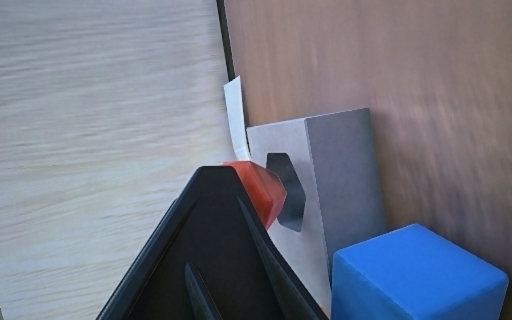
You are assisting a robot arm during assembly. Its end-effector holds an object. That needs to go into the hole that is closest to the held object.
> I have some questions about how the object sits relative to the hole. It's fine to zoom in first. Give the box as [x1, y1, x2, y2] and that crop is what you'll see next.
[200, 100, 350, 250]
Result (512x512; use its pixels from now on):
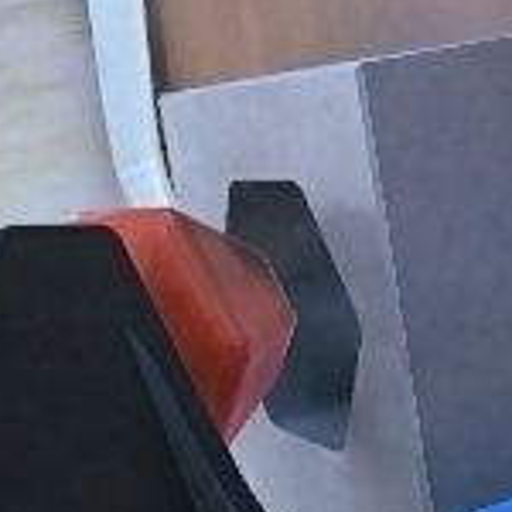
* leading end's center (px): [242, 315]
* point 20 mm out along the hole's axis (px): [107, 356]
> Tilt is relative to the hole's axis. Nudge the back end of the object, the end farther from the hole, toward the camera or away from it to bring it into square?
Away from it
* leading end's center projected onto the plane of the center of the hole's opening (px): [281, 305]
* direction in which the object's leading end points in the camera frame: [0.72, -0.12, 0.68]
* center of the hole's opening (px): [283, 310]
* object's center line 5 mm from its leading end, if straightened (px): [199, 326]
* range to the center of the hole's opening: 13.3 cm
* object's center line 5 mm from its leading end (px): [208, 323]
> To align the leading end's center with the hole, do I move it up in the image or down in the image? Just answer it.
down
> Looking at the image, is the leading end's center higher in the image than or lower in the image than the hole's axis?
higher
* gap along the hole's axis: 4.6 mm
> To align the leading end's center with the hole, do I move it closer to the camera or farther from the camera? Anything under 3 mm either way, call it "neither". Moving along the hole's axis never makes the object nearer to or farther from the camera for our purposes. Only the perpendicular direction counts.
neither
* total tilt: 21°
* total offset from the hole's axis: 0.7 mm
